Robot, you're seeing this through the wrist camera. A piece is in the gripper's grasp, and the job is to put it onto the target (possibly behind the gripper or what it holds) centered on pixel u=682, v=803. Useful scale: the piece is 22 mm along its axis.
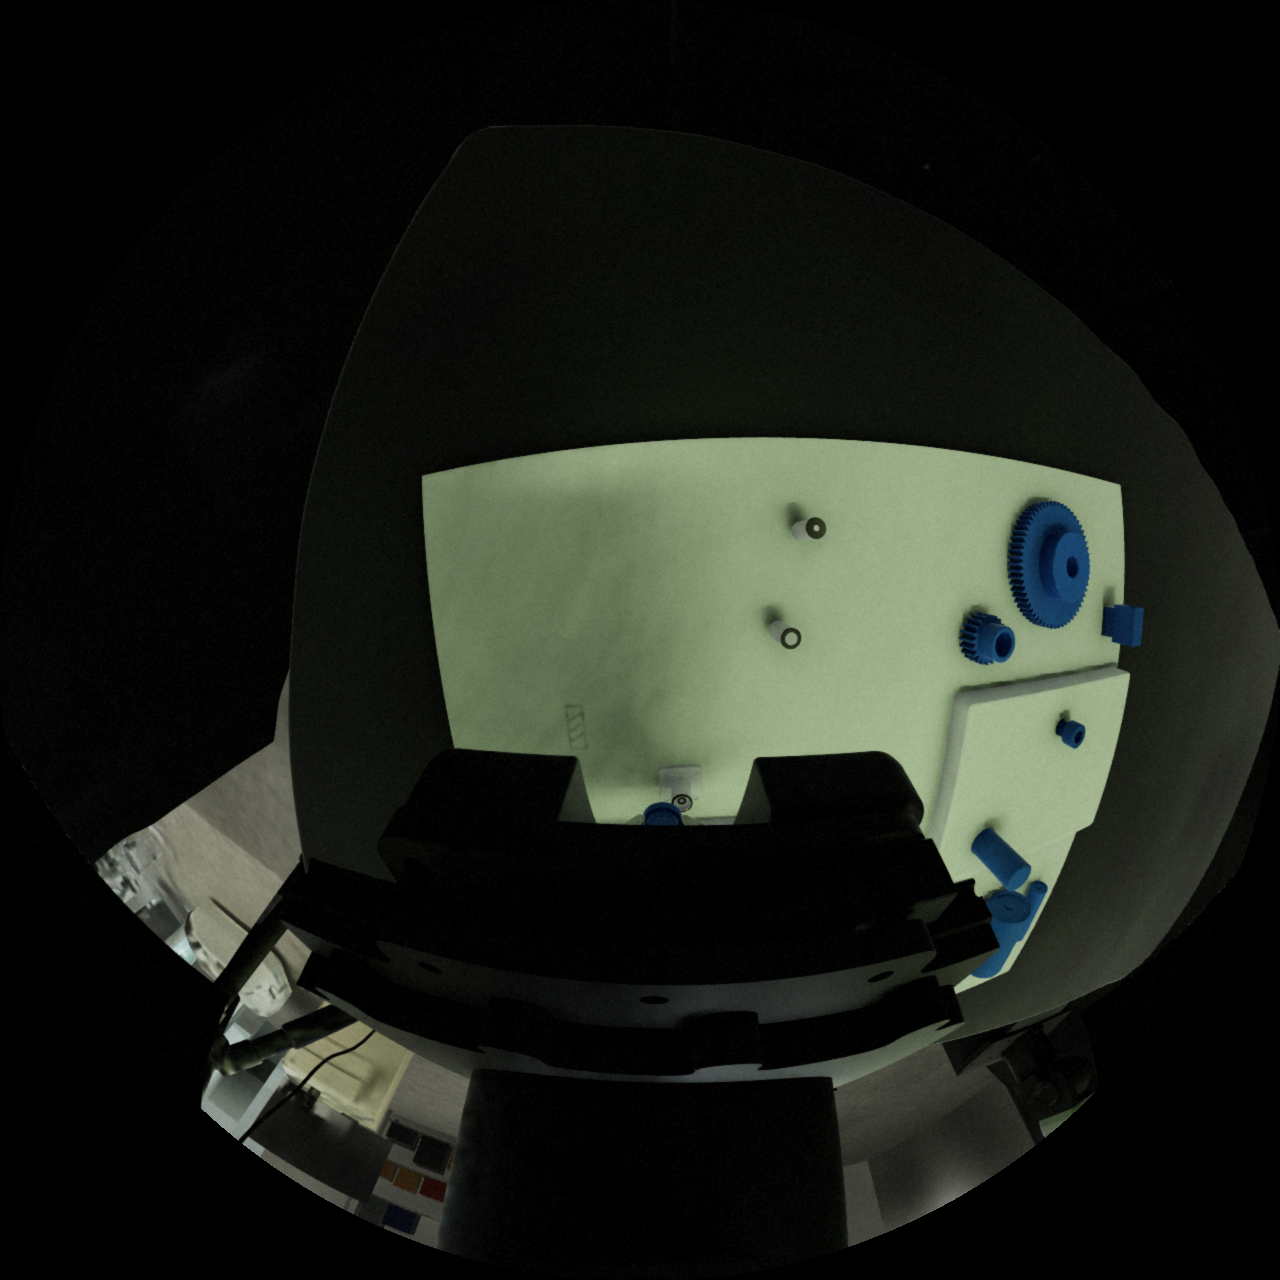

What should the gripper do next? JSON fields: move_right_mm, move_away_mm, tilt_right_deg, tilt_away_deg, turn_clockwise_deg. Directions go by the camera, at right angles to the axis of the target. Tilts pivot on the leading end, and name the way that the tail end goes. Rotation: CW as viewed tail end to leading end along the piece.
{"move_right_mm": 7.7, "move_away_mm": 0.1, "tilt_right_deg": 0, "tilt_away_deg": -7, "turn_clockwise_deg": 0}
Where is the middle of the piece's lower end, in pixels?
(662, 816)
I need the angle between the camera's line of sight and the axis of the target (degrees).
32
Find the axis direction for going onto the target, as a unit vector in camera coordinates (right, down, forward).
[0.05, -0.18, 0.98]
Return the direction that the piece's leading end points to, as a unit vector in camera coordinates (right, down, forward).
[0.05, -0.30, 0.95]
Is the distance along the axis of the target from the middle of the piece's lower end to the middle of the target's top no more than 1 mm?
No
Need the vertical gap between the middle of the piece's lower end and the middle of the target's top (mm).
9
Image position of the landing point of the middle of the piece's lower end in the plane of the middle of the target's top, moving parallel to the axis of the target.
(662, 804)
